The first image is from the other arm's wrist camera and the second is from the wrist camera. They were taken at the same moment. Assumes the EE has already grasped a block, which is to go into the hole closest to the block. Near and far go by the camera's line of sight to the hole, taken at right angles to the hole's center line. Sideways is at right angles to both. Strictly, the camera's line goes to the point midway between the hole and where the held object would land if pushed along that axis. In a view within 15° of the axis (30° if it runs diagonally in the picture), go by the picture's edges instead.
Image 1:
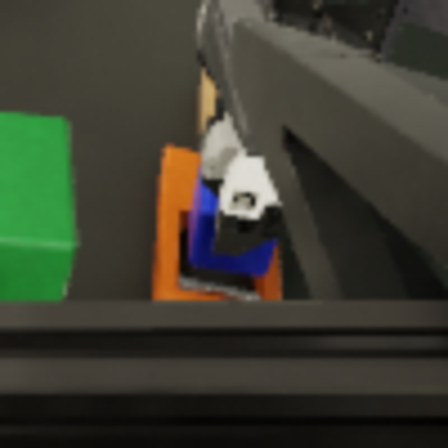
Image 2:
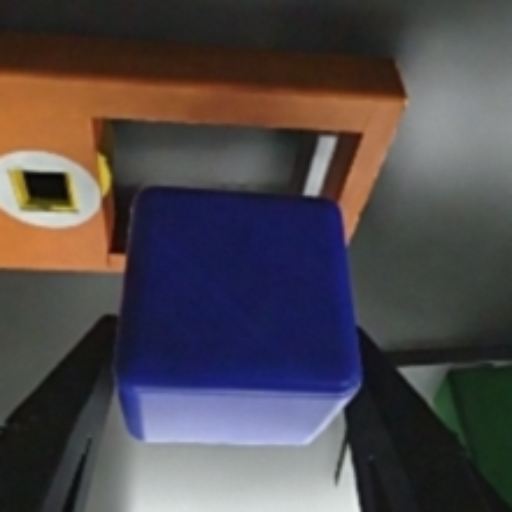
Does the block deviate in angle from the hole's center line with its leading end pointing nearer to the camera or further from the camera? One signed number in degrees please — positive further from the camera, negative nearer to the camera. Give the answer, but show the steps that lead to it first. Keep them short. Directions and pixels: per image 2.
Leading end at x=231, y=238
30 mm back along its center line: x=231, y=367
If it were straight, that would be at x=235, y=361
The difference has a component of 6.4 px further from the camera
At about 2.32 px/mm, that's 6.4 / 2.32 = 2.8 mm
Its back end leans asin(2.8 / 30) = 5° that way, so its leading end points nearer to the camera
Final answer: -5
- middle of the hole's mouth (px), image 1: x=220, y=255
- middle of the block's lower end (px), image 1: x=226, y=244
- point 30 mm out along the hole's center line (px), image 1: x=236, y=216
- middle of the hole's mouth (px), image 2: x=220, y=200
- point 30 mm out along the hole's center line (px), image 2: x=222, y=310
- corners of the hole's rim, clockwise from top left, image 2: x=89, y=117, x=362, y=133, x=316, y=261, x=107, y=253
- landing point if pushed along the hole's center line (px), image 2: x=230, y=200
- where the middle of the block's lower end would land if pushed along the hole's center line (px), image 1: x=221, y=259
